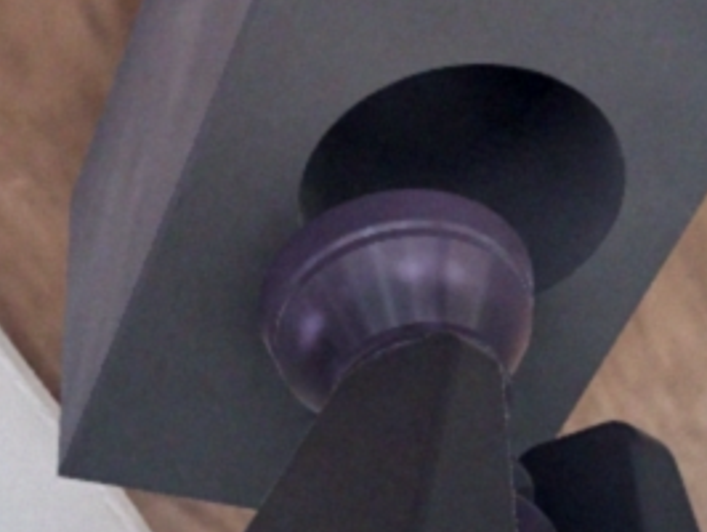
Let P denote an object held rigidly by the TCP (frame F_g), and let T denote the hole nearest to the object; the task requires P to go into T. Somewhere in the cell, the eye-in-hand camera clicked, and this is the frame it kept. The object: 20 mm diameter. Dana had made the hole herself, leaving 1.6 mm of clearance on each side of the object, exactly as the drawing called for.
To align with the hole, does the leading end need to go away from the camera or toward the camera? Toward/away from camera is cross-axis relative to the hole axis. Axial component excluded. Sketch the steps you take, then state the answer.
Leading end at (395, 296), hole at (462, 197)
Gap along the axis ≈ 0.8 mm
Pushed straight in, it lands at (394, 288)
Its miss has a component of 76.7 px away from the camera
Scale that way ≈ 10.34 px/mm
Offset = 76.7 / 10.34 = 7.4 mm
So: Toward
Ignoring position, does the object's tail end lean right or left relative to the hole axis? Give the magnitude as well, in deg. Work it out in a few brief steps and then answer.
Leading end at (395, 296)
10 mm back along its center line: (419, 395)
If it were straight, that would be at (413, 400)
The difference has a component of 6.9 px right
At about 14.81 px/mm, that's 6.9 / 14.81 = 0.5 mm
Its tail end leans asin(0.5 / 10) = 3° that way, so its leading end points left
So: Right, 3 degrees
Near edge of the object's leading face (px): (372, 191)
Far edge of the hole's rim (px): (483, 313)
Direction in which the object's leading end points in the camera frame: [-0.14, -0.54, 0.83]
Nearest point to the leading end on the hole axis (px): (464, 204)
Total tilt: 3 degrees
